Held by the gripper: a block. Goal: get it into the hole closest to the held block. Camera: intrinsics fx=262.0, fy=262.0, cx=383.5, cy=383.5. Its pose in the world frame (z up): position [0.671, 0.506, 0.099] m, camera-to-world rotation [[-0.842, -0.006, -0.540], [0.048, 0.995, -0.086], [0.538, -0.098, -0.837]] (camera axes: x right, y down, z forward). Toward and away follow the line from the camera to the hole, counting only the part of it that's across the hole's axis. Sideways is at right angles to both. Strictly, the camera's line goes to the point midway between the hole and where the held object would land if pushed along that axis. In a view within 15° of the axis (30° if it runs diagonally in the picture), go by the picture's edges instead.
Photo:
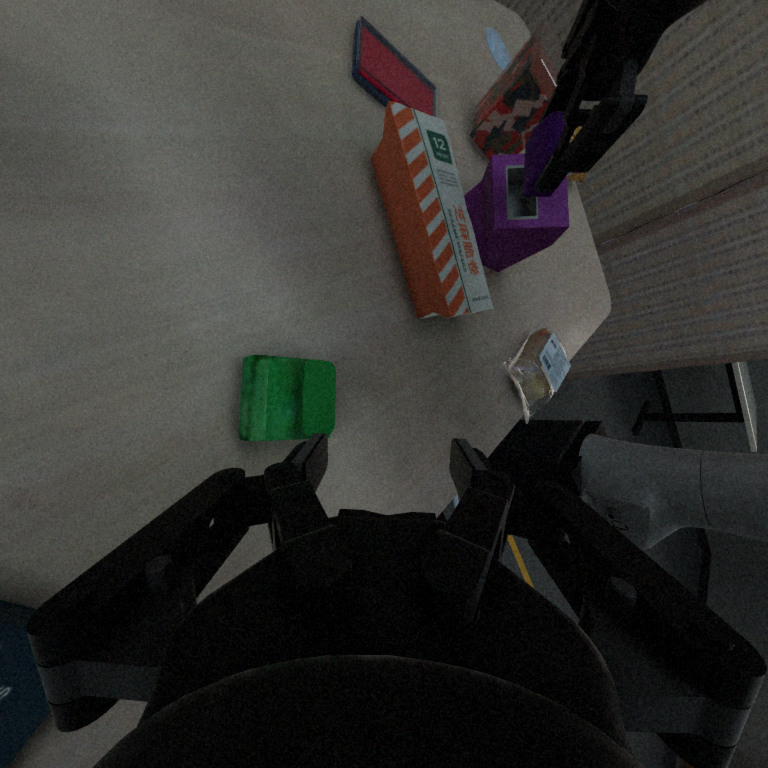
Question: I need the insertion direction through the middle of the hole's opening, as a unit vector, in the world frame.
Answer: [-0.58, 0.00, -0.81]
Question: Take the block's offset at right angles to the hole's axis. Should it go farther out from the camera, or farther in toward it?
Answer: Farther out from the camera, 3.3 mm.
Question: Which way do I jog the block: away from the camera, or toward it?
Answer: away
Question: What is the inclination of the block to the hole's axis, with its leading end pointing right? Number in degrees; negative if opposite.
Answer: 1.7
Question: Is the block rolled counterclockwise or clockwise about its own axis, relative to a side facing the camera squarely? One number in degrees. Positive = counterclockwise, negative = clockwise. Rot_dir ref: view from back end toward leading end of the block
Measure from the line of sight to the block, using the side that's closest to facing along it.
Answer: 23.7
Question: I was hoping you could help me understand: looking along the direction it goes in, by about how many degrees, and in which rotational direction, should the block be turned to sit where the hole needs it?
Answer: 5.3° counterclockwise
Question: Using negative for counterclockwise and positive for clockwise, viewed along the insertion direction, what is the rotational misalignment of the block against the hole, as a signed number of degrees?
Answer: +5.3°
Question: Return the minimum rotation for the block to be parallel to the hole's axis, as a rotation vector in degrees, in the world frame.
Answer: [0, -2, 0]
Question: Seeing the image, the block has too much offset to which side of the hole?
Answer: The right
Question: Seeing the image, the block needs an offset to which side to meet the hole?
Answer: The left
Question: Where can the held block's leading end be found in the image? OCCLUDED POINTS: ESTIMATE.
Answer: (537, 171)
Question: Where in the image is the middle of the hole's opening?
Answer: (522, 191)
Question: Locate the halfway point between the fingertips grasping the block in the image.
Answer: (546, 157)
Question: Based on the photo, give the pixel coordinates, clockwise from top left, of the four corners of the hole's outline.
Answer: (507, 168), (534, 167), (536, 215), (509, 216)
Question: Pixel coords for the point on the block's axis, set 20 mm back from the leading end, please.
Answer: (547, 154)
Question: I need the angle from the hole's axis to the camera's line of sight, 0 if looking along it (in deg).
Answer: 44.4
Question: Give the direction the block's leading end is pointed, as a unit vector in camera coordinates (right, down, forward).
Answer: [0.08, 0.09, 0.99]
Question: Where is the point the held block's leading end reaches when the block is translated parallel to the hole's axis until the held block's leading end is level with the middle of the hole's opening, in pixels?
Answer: (523, 195)
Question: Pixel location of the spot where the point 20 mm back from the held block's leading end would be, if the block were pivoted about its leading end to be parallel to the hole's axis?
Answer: (548, 154)
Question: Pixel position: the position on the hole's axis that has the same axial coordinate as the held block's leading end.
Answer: (536, 167)
